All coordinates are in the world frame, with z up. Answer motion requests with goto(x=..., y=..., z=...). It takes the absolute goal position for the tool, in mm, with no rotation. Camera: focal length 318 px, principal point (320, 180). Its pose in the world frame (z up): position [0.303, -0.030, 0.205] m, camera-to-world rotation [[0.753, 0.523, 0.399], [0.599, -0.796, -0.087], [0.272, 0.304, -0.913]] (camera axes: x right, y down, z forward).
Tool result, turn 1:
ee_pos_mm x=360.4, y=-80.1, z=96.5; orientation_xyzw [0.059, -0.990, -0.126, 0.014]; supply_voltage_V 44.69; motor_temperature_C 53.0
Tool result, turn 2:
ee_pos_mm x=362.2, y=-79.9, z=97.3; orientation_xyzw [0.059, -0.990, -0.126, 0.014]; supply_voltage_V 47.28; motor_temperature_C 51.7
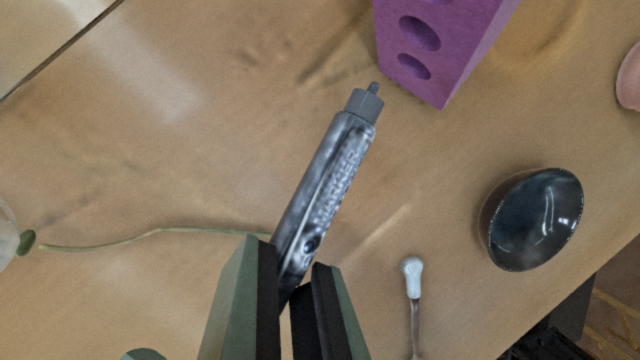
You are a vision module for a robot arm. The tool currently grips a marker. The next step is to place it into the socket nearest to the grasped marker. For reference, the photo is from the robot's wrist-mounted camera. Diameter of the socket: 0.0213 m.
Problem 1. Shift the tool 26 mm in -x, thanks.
goto(x=336.2, y=-79.9, z=97.3)
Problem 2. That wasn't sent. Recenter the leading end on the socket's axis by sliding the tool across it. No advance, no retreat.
goto(x=366.4, y=-79.9, z=92.8)
